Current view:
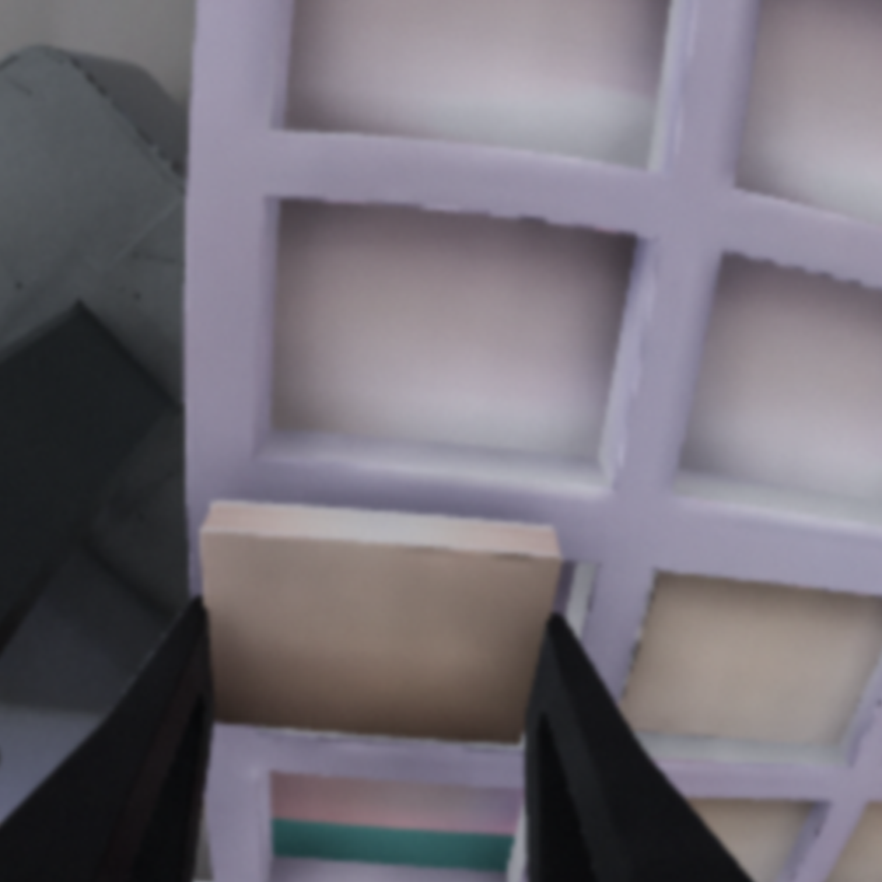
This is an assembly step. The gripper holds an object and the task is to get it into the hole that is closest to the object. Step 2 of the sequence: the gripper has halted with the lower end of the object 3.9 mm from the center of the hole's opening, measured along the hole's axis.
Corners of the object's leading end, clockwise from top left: (213, 498), (554, 525), (516, 708), (223, 686)

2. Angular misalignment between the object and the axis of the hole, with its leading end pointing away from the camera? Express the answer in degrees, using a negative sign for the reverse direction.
-4

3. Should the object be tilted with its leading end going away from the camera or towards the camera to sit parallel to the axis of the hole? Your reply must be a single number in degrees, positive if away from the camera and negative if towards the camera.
4

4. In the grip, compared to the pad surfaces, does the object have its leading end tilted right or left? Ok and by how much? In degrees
1 degree right
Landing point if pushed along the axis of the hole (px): (377, 599)
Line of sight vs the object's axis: 35 degrees

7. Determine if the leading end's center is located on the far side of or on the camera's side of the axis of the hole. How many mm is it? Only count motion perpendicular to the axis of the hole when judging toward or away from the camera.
10.7 mm to the camera's side

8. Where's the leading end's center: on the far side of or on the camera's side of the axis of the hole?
Camera's side
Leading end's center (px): (376, 611)
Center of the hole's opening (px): (416, 653)
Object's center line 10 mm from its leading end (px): (373, 648)
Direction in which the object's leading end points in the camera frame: [0.00, -0.61, 0.79]
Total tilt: 4 degrees
